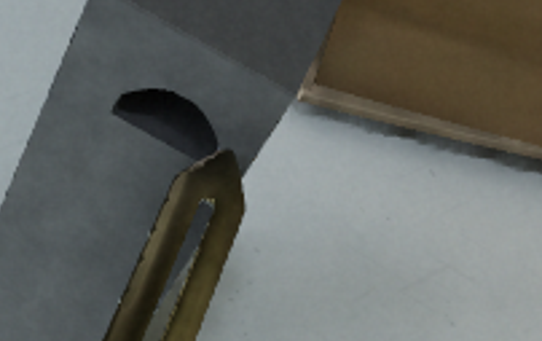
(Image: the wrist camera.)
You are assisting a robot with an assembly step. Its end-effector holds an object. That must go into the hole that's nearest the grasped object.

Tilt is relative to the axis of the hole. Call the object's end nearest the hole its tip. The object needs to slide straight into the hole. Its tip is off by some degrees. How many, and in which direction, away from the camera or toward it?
7 degrees, toward the camera.
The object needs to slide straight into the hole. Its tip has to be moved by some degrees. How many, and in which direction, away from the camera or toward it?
7 degrees, away from the camera.
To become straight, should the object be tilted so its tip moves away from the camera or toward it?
It should be tilted so its tip moves away from the camera.
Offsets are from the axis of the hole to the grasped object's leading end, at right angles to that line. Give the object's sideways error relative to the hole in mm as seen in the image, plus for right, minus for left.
+8.3 mm
